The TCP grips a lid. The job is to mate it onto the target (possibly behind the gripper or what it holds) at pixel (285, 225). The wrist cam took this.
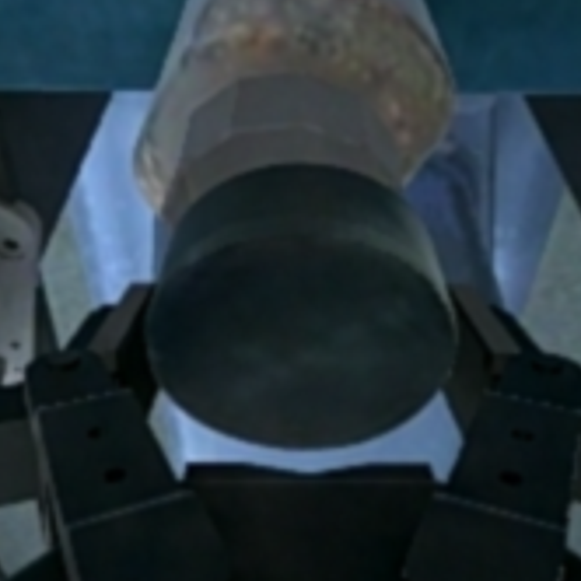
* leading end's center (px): (300, 277)
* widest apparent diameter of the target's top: 243 px
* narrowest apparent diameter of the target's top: 186 px
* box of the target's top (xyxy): [163, 121, 405, 308]
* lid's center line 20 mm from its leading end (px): (301, 342)
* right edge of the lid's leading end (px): (435, 279)
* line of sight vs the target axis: 40°
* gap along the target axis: 0.64 cm
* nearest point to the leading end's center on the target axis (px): (284, 244)
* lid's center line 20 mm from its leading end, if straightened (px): (300, 347)
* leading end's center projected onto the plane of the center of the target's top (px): (300, 258)
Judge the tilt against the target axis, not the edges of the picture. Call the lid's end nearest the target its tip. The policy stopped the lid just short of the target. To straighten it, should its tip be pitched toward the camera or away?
Its tip should be pitched toward the camera.
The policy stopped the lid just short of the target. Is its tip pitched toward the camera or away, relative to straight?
Its tip is pitched away from the camera.
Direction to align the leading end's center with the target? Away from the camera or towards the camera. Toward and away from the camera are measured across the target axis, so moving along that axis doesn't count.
towards
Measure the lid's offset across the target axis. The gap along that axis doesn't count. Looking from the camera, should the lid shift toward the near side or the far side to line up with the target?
Near side
